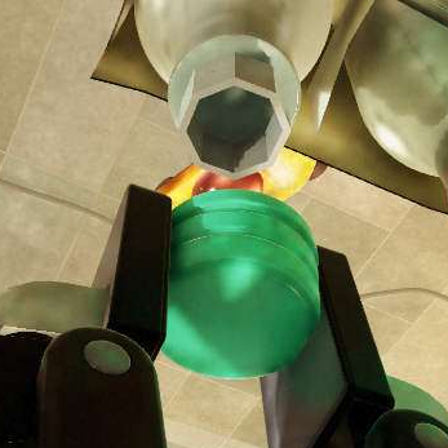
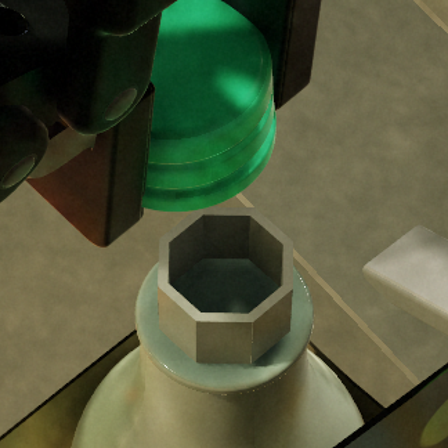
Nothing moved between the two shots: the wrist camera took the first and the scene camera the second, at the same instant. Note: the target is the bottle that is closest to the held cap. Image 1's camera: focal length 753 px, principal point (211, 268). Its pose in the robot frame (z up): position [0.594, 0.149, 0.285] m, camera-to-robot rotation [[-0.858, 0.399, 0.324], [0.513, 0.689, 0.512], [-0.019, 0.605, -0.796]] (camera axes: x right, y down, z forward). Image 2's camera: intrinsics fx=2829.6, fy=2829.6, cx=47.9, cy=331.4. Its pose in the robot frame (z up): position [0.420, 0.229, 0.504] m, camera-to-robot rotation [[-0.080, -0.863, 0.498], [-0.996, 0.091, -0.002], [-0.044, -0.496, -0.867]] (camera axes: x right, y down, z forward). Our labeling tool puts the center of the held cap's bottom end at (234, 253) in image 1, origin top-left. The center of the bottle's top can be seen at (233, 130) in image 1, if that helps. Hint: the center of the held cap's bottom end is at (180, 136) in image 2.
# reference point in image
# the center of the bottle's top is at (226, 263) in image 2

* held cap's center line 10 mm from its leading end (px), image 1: (232, 298)
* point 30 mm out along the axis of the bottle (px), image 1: (234, 224)
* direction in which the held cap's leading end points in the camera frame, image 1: [0.06, -0.67, 0.74]
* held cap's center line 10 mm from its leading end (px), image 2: (175, 89)
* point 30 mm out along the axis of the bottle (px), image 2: (228, 144)
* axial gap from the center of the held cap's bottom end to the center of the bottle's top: 27.8 mm
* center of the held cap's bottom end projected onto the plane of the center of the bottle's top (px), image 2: (180, 246)
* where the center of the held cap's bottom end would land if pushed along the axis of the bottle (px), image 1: (233, 165)
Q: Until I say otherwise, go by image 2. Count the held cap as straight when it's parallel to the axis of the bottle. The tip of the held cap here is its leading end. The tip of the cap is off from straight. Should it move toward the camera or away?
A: away
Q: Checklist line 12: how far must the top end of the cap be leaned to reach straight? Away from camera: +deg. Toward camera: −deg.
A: -4°
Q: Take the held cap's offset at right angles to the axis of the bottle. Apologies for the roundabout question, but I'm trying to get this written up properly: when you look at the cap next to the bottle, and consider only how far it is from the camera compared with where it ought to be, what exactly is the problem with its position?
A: It's too far from the camera
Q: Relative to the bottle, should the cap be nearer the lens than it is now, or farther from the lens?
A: Nearer
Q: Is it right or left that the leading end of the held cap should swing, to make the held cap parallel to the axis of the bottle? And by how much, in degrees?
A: left, 3 degrees
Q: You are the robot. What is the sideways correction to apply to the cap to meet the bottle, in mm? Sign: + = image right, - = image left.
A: +6.4 mm
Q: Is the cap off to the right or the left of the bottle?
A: It's off to the left.
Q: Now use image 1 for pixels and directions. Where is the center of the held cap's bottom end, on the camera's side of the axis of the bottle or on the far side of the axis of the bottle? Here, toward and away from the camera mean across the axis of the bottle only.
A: far side
